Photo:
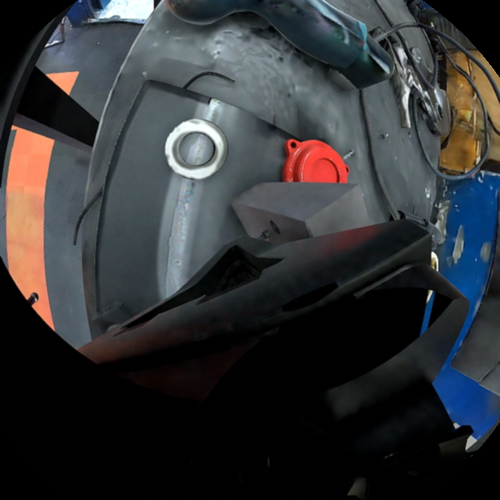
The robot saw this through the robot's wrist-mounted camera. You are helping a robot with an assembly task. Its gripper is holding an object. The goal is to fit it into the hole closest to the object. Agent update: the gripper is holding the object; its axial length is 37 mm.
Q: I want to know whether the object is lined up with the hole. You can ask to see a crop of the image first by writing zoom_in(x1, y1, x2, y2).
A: zoom_in(230, 190, 330, 290)
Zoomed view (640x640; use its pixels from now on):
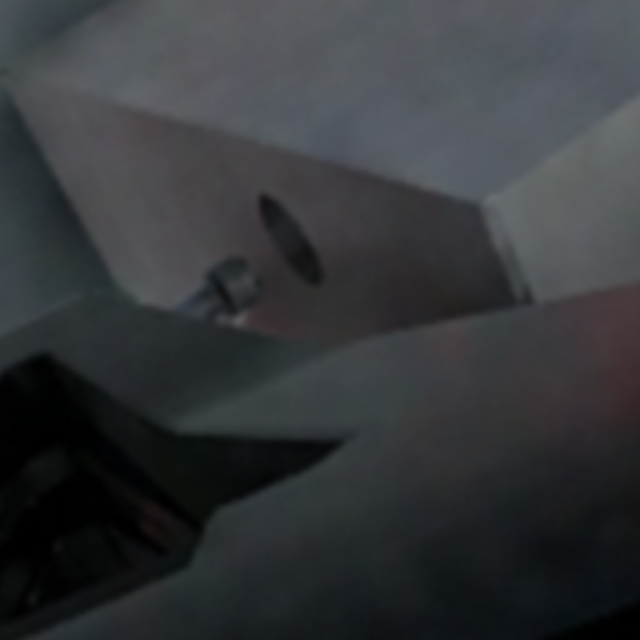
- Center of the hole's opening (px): [290, 241]
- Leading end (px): [249, 276]
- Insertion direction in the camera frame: [0.82, -0.55, 0.14]
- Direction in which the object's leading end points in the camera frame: [0.83, -0.54, 0.13]
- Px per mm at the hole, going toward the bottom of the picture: 14.6
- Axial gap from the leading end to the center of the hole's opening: 2 mm
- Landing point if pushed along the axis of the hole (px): [268, 263]
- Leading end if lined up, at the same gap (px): [270, 254]

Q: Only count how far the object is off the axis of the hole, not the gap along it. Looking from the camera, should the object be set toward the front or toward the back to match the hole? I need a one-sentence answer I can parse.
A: It should be set toward the front.

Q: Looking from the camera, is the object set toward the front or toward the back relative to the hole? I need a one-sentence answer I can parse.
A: It is set toward the back.

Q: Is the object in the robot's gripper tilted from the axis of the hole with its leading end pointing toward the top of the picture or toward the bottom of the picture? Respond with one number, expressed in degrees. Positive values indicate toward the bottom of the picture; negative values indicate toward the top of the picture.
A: 0
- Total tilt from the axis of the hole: 1°
